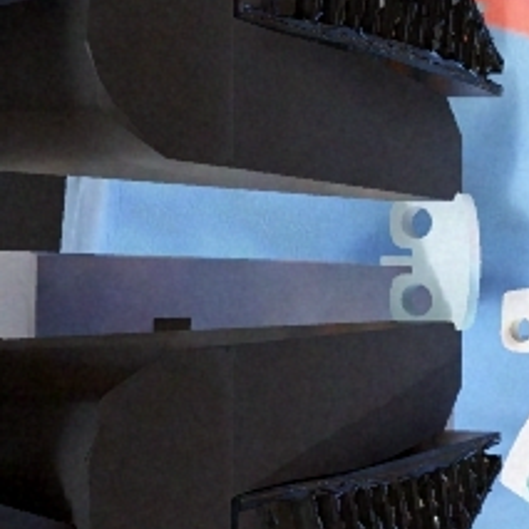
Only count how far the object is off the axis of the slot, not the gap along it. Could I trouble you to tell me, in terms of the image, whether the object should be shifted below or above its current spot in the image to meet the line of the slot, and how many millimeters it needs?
Below, 19 mm
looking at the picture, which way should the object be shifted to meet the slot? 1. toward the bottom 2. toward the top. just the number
1
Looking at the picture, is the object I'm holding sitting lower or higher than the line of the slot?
higher
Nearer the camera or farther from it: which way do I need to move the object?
Nearer the camera.
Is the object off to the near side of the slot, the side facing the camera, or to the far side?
far
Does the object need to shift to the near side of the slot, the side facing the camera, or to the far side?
near
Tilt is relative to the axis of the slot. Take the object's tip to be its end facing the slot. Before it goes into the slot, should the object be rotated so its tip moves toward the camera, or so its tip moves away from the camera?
It should be rotated so its tip moves away from the camera.
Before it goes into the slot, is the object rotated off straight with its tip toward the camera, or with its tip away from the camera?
It's rotated with its tip toward the camera.
